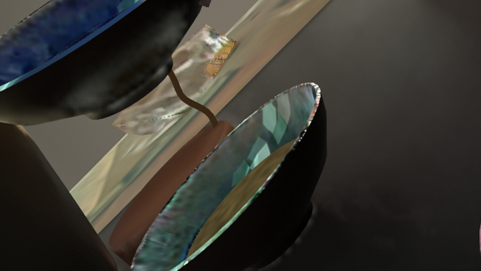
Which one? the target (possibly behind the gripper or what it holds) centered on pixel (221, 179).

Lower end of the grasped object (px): [130, 88]
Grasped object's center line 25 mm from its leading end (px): [80, 15]
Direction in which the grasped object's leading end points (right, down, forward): [0.49, 0.78, 0.40]
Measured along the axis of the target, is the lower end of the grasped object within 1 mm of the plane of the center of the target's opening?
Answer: No
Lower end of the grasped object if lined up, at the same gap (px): [125, 89]
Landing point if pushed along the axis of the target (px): [232, 183]
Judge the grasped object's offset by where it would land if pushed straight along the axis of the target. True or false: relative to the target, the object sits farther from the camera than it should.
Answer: False
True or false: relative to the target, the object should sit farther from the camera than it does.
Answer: True
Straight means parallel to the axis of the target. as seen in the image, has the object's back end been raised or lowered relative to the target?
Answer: it's been raised.
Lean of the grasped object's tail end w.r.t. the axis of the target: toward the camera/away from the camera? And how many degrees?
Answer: Toward, 13 degrees
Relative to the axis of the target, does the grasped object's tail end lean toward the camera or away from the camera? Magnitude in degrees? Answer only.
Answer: Toward, 13 degrees
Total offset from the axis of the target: 15.2 mm
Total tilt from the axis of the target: 17 degrees
